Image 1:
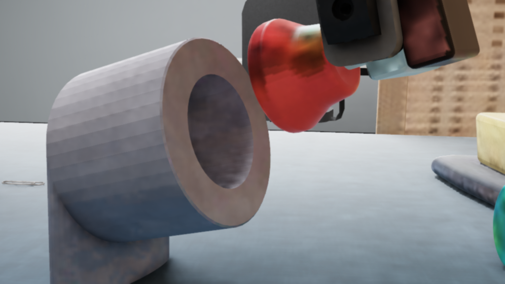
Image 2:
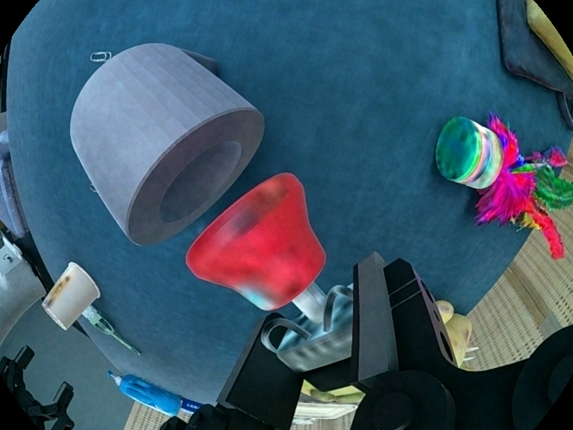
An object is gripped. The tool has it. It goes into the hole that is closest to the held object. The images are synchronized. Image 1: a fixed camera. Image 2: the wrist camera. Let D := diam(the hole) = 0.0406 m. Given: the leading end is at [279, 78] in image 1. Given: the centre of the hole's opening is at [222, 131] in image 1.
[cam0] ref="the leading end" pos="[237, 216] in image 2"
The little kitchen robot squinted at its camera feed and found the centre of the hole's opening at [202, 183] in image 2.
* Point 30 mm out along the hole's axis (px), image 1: [299, 113]
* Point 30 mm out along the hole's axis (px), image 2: [258, 240]
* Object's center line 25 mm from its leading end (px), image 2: [293, 281]
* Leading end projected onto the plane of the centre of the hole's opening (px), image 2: [191, 168]
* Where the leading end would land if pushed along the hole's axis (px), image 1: [229, 91]

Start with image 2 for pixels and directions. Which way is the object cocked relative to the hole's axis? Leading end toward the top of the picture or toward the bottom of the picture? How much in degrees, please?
5 deg up

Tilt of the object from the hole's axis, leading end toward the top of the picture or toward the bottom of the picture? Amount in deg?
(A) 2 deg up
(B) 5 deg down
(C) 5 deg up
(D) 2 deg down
C

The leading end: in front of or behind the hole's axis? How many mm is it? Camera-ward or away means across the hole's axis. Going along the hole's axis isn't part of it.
16.8 mm in front

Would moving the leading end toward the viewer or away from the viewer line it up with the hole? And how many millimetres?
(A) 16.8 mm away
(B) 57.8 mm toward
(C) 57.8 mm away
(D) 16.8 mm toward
A

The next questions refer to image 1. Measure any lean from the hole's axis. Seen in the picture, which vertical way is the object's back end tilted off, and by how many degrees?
Up, 3°

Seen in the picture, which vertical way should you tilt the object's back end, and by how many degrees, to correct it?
Down, 3°
